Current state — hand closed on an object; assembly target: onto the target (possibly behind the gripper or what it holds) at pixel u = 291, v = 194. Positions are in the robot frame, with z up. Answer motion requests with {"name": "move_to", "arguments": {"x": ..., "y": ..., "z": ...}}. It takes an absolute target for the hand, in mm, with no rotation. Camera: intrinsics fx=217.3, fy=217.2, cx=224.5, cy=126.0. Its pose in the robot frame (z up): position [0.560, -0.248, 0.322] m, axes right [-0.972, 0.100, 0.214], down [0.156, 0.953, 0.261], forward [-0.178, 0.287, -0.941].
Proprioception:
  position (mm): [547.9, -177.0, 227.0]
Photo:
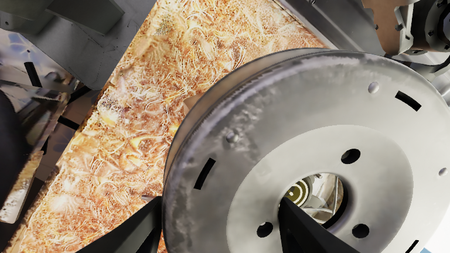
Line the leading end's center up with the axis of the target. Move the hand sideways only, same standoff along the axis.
{"name": "move_to", "arguments": {"x": 541.0, "y": -156.6, "z": 227.0}}
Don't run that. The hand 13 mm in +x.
{"name": "move_to", "arguments": {"x": 560.9, "y": -177.0, "z": 227.0}}
